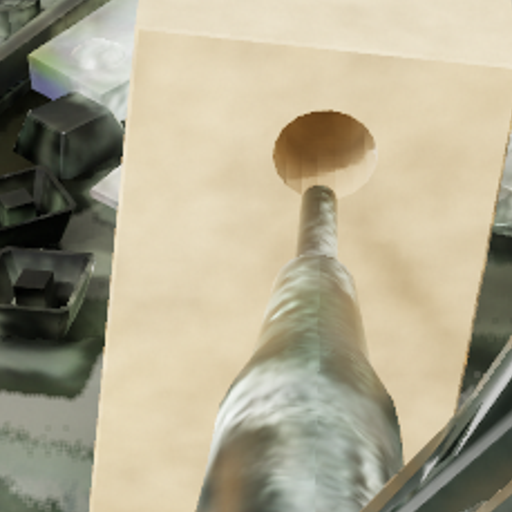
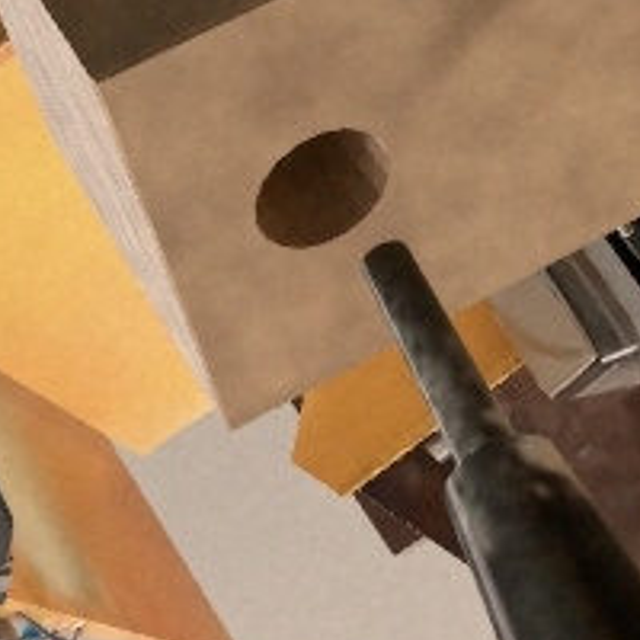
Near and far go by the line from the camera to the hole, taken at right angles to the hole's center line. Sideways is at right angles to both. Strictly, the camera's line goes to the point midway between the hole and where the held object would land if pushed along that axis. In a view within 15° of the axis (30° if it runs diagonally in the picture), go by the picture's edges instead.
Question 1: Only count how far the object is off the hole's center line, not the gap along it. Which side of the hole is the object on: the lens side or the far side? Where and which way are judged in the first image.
the far side

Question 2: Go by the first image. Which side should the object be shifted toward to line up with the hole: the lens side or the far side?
the lens side

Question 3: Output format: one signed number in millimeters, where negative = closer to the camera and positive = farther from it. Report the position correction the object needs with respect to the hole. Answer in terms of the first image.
-0.8

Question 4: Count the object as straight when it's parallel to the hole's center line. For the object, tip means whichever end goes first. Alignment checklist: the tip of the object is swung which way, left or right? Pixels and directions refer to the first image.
right

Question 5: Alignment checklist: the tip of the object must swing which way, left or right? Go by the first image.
left

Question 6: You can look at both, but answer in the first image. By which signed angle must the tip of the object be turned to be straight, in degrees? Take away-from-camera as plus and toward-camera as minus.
-7°

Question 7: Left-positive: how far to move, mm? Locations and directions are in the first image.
-0.8 mm

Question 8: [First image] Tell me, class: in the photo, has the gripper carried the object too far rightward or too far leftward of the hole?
It has carried it too far leftward.
